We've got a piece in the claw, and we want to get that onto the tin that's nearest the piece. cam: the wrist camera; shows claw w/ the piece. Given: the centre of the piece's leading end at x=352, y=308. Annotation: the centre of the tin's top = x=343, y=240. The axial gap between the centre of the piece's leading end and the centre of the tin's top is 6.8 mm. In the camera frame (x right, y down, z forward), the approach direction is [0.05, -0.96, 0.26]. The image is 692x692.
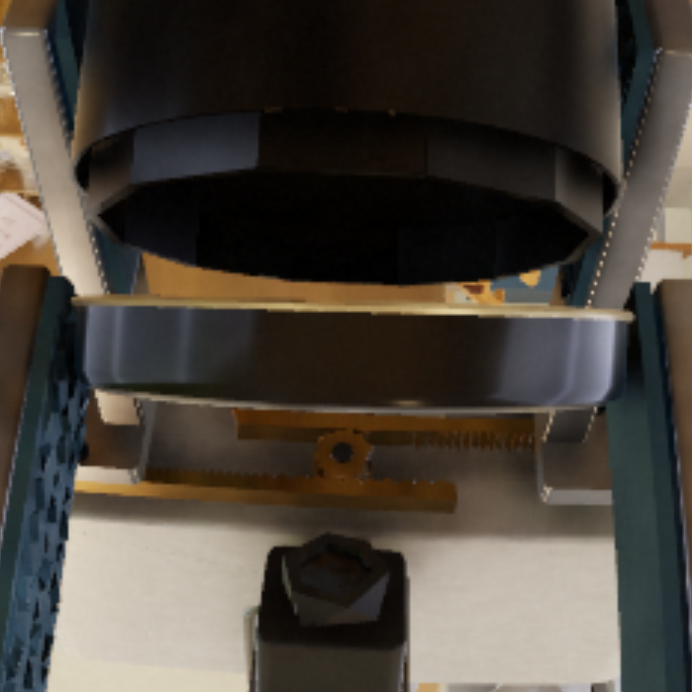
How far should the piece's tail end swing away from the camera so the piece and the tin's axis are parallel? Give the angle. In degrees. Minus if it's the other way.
-8
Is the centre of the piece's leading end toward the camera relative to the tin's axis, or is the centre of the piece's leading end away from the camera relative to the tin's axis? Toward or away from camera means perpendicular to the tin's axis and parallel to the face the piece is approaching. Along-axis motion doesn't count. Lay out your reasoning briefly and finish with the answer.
Leading end at x=352, y=308, tin at x=343, y=240
Gap along the axis ≈ 6.8 mm
Pushed straight on, it lands at x=354, y=253
Its miss has a component of 13.3 px away from the camera
Scale that way ≈ 1.78 px/mm
Offset = 13.3 / 1.78 = 7.5 mm
Answer: away
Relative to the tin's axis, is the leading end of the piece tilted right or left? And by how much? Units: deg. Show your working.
Leading end at x=352, y=308
10 mm back along its center line: x=349, y=391
If it were straight, that would be at x=348, y=391
The difference has a component of 1.4 px right
At about 8.35 px/mm, that's 1.4 / 8.35 = 0.2 mm
Its tail end leans asin(0.2 / 10) = 1° that way, so its leading end points left
Answer: left, 1 degree
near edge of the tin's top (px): x=344, y=168
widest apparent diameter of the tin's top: 512 px
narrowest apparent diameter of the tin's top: 114 px
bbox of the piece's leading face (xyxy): [71, 294, 632, 316]
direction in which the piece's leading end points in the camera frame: [0.03, -0.99, 0.13]
